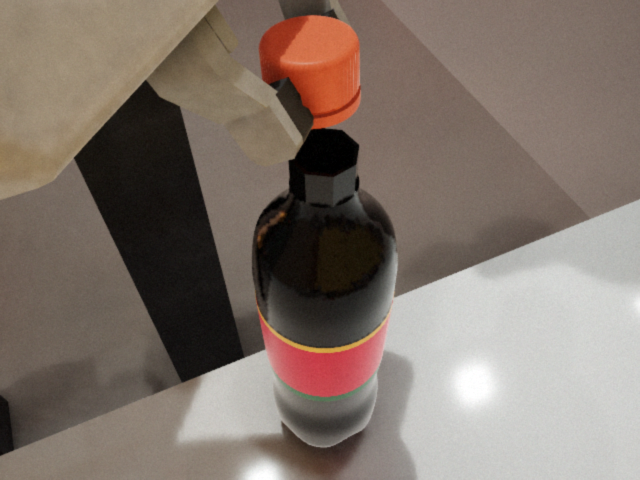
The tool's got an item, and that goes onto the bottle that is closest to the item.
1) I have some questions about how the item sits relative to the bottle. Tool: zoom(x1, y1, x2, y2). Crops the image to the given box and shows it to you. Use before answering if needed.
zoom(180, 0, 420, 240)
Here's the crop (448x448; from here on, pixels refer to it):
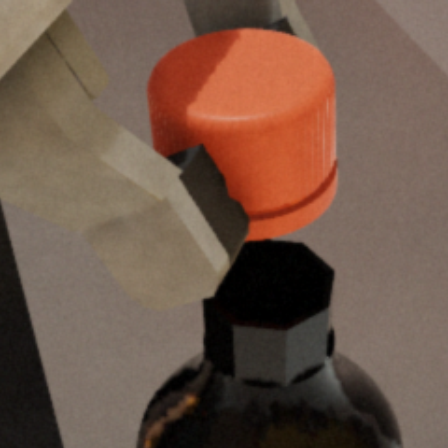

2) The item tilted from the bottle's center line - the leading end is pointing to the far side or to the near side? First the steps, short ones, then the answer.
If it were straight, the item would be seen about 51° from end-on
It's seen about 54° from end-on
Its rear end leans 54 - 51 = 3° to the far side, so its leading end points to the near side
Answer: Near side

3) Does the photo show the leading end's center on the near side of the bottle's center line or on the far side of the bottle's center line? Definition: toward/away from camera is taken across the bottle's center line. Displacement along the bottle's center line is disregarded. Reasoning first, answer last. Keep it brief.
Leading end at (247, 186), bottle at (268, 282)
Gap along the axis ≈ 20.8 mm
Pushed straight on, it lands at (249, 277)
Its miss has a component of 5.9 px to the far side
Scale that way ≈ 3.77 px/mm
Offset = 5.9 / 3.77 = 1.6 mm
Answer: Far side

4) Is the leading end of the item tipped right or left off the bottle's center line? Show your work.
Leading end at (247, 186)
20 mm back along its center line: (240, 79)
If it were straight, that would be at (244, 83)
The difference has a component of 3.8 px left
At about 6.43 px/mm, that's 3.8 / 6.43 = 0.6 mm
Its rear end leans asin(0.6 / 20) = 2° that way, so its leading end points right
Answer: Right

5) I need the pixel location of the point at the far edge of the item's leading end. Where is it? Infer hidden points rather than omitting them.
(246, 135)

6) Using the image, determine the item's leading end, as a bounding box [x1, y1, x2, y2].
[157, 136, 336, 243]

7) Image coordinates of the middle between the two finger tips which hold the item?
(251, 201)

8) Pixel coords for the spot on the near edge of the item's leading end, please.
(247, 243)

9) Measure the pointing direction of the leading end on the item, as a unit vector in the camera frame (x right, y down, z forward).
[0.04, 0.65, 0.76]

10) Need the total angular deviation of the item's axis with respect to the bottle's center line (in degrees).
4°
